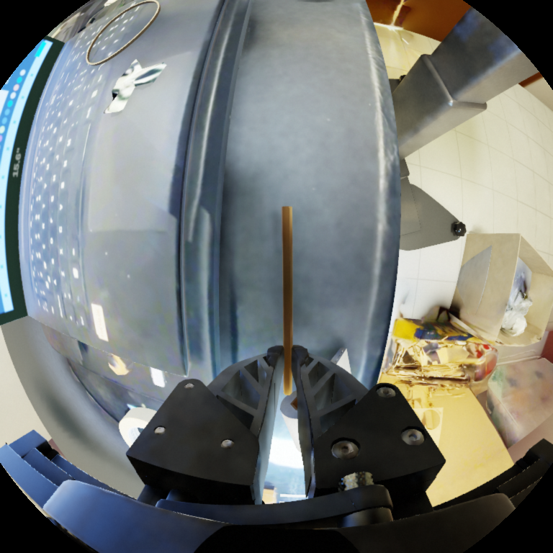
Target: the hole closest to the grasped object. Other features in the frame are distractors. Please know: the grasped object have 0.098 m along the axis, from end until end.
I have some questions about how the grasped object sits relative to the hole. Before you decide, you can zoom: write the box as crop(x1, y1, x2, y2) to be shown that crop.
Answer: crop(230, 330, 330, 430)
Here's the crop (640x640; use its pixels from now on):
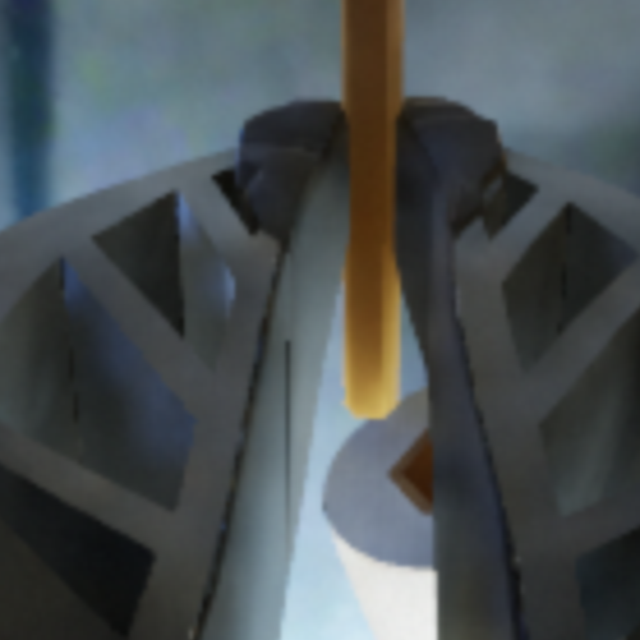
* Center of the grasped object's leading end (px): (370, 403)
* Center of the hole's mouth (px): (464, 465)
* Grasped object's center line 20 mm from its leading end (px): (371, 220)
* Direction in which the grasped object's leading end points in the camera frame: [0.02, 0.98, 0.20]
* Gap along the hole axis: 2.8 mm
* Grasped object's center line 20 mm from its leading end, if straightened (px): (308, 226)
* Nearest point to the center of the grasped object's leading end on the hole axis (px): (456, 442)
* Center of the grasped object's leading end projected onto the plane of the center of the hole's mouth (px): (378, 425)
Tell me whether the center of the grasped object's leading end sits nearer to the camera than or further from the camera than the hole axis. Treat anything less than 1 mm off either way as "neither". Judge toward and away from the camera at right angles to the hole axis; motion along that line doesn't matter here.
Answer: Further
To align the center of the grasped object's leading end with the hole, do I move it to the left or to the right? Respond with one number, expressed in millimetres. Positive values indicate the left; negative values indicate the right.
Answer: -5.9
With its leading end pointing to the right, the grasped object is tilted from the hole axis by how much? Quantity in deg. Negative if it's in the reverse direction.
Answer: -15
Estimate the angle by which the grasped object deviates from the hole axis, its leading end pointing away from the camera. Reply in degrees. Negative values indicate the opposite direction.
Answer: +3
